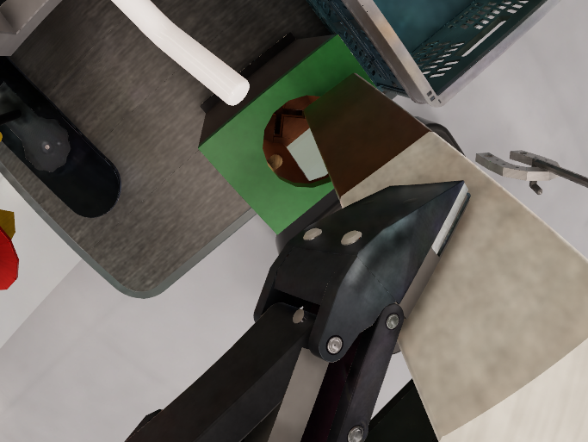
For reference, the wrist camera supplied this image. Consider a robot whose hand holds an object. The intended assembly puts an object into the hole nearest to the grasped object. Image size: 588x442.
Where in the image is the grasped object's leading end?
(345, 113)

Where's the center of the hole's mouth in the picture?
(309, 142)

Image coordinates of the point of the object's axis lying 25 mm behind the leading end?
(353, 123)

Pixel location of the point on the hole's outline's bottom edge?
(310, 188)

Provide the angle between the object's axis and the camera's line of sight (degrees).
19

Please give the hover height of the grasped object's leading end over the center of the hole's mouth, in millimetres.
12.0

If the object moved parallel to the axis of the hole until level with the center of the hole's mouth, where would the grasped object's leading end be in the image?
(340, 111)

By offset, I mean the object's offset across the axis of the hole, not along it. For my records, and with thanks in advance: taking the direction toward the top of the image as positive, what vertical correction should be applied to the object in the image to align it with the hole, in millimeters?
-21.6 mm

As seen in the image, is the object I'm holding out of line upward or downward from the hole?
upward

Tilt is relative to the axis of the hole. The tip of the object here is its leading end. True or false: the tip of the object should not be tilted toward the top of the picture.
True

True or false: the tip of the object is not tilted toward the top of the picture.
False

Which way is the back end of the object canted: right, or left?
It's canted left.

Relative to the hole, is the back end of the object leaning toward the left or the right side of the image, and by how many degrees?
Toward the left side, 5 degrees

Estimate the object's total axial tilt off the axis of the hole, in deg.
8
